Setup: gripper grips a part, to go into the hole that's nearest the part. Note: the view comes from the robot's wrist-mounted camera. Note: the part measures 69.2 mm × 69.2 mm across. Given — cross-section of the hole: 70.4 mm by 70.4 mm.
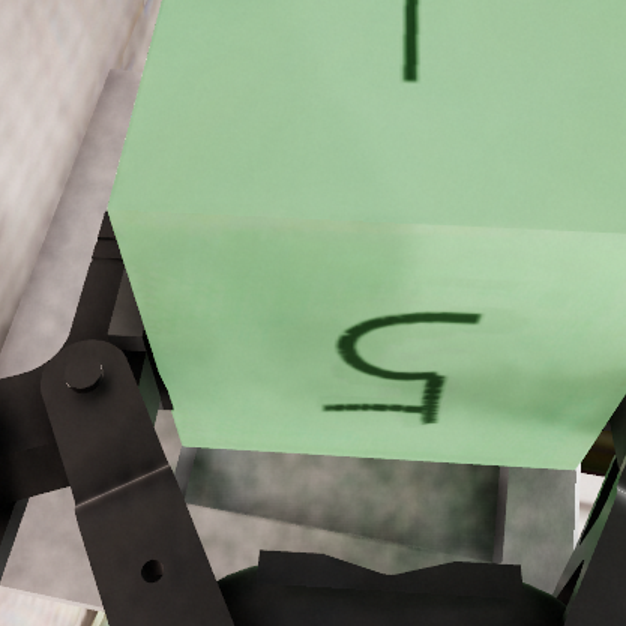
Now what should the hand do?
Swing the part's back end 7.6 deg to the near side, pivoting on its leading end. Turn it 7.3 deg clockwise, as seen from its back end. Move the part 4.2 mm left and 5.9 mm to the near side. Then slide it straight in.
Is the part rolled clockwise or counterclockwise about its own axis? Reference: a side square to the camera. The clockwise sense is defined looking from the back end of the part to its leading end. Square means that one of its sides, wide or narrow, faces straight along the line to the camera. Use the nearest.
counterclockwise
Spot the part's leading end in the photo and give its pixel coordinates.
x=379, y=292
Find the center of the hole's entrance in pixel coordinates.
x=356, y=370
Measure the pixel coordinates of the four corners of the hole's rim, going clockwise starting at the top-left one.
x=241, y=216, x=524, y=256, x=502, y=564, x=167, y=499
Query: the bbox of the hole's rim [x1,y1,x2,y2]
[167, 216, 524, 564]
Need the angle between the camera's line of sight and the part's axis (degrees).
32.3 deg
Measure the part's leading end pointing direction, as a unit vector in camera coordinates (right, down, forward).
[0.01, 0.61, 0.79]
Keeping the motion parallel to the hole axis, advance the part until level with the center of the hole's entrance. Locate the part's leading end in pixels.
x=376, y=346
